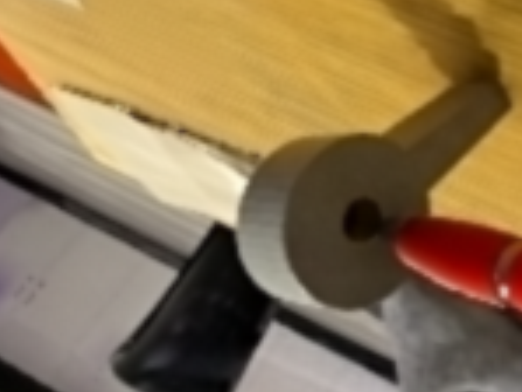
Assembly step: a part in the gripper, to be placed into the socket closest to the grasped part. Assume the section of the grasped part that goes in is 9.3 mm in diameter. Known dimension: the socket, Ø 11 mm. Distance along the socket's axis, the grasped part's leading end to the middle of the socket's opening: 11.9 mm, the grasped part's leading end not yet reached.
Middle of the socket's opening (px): (362, 220)
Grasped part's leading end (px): (382, 228)
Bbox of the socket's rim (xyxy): [342, 197, 381, 243]
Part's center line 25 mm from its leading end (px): (441, 247)
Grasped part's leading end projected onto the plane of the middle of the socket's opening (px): (354, 225)
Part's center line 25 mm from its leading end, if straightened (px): (449, 234)
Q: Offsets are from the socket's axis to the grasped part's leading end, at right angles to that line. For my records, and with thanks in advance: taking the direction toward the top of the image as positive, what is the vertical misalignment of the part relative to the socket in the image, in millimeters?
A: -1.3 mm
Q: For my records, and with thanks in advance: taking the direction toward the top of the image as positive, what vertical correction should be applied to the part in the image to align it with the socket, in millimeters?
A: +1.3 mm
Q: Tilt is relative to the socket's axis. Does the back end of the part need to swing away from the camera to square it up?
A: Yes
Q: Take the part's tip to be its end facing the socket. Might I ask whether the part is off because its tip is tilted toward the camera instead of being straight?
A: No
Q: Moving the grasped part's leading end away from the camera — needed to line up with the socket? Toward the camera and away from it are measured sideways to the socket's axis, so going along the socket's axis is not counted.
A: Yes
